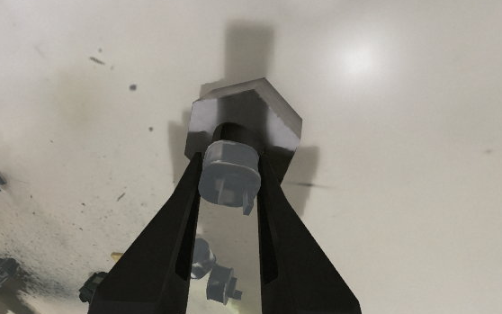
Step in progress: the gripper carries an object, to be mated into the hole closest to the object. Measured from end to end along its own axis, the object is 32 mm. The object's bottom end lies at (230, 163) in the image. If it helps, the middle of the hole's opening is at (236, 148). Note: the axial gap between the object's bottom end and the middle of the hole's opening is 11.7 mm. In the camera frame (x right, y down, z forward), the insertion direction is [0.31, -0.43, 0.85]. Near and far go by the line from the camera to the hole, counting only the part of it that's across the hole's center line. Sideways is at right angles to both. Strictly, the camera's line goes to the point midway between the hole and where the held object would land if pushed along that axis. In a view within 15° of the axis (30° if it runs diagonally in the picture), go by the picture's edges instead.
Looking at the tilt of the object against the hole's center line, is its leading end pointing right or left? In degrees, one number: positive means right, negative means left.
-18

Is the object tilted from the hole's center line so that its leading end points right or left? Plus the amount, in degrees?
Left, 18 degrees

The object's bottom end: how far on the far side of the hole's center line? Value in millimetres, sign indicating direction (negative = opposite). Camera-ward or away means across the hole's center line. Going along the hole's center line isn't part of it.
3

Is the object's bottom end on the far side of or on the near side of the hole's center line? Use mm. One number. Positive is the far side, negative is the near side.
3

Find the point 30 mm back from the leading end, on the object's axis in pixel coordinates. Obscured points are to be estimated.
(228, 202)

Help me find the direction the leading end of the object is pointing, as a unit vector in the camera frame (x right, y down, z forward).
[0.04, -0.57, 0.82]

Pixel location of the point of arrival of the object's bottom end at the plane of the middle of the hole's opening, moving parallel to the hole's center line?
(235, 153)

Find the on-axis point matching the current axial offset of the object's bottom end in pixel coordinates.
(230, 157)
